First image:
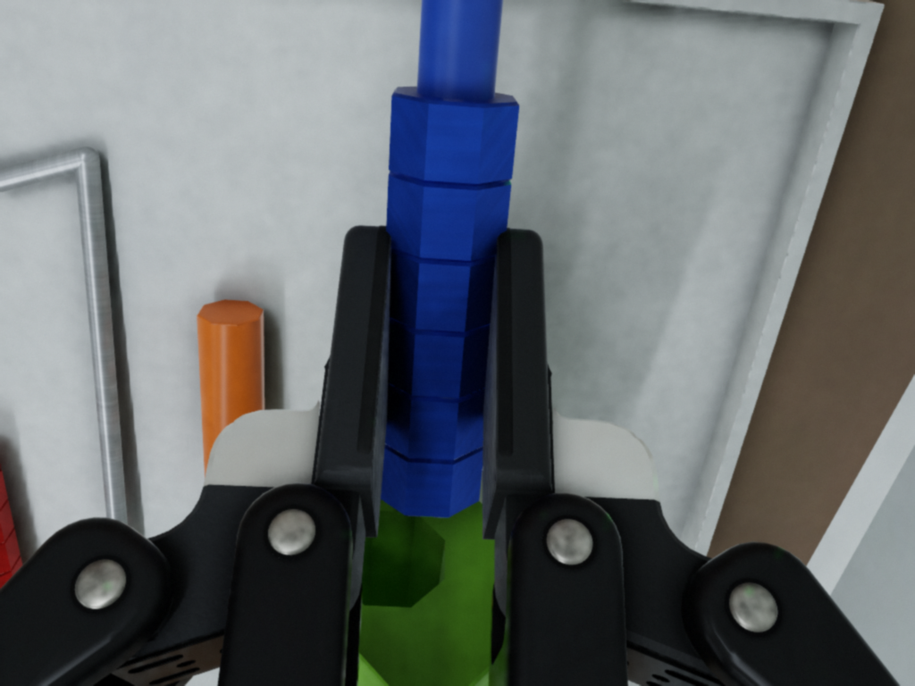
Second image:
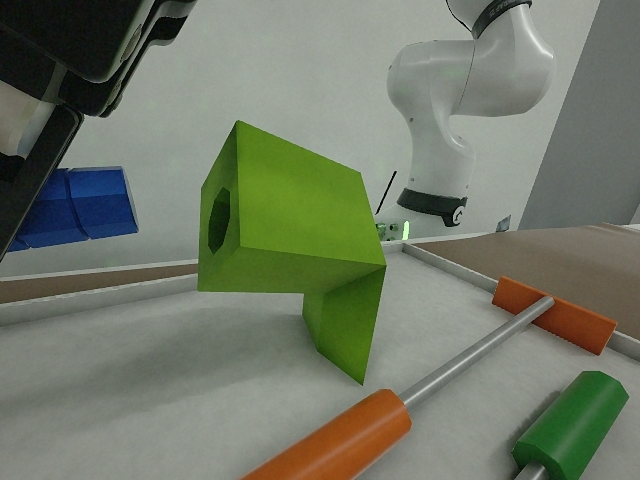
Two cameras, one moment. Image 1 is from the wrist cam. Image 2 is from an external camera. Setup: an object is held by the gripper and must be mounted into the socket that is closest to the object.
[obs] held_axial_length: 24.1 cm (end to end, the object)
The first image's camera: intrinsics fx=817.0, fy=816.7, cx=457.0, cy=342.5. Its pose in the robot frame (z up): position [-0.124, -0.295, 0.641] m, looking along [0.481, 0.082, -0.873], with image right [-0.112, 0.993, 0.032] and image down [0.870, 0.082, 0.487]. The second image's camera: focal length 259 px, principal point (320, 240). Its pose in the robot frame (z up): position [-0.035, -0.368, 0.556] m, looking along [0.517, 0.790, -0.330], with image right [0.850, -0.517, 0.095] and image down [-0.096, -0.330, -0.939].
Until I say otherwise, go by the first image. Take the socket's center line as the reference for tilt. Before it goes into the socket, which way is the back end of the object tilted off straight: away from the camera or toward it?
The back end is tilted 20° away from the camera.
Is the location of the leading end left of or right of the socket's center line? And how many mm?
Right, 5 mm
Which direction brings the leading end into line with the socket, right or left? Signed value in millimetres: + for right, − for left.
-5
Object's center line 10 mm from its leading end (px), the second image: (80, 204)
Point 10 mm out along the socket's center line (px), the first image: (393, 524)
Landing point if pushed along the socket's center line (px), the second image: (214, 215)
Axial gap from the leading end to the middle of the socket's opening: 21 mm
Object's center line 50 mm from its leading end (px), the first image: (450, 171)
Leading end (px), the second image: (131, 199)
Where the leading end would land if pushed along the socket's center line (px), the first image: (419, 558)
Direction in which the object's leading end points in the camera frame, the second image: [0.84, -0.19, 0.51]
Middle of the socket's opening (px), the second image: (218, 220)
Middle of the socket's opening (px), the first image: (391, 556)
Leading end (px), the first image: (427, 488)
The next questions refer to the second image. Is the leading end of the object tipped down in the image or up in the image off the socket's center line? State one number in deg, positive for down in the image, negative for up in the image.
-20
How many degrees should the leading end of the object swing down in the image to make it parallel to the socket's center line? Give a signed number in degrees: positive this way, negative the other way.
20
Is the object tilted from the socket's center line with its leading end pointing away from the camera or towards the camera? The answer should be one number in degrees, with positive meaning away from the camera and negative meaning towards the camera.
-4
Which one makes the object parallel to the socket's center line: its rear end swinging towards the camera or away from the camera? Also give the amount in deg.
Towards, 4°
